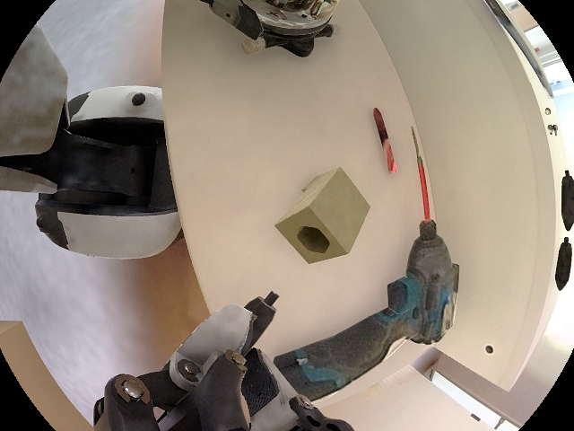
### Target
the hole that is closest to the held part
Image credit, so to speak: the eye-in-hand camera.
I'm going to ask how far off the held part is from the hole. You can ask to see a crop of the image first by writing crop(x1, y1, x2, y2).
crop(220, 200, 380, 360)
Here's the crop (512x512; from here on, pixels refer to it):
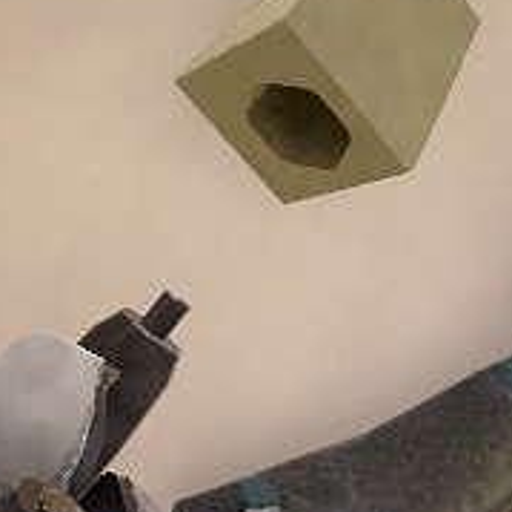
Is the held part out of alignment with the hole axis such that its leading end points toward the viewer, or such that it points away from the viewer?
toward
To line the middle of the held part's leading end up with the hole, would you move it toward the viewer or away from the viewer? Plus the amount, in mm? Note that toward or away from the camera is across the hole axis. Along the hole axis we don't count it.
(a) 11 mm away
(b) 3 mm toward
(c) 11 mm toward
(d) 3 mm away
c
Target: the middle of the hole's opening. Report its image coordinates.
(297, 127)
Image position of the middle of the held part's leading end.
(178, 298)
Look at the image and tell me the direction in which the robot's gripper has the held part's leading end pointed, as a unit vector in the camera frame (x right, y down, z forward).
[0.61, -0.77, 0.18]
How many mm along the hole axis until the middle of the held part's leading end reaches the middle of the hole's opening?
35 mm
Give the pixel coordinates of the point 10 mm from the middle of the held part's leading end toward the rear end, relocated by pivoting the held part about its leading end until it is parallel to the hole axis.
(144, 345)
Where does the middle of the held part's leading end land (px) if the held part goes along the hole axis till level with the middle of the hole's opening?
(278, 156)
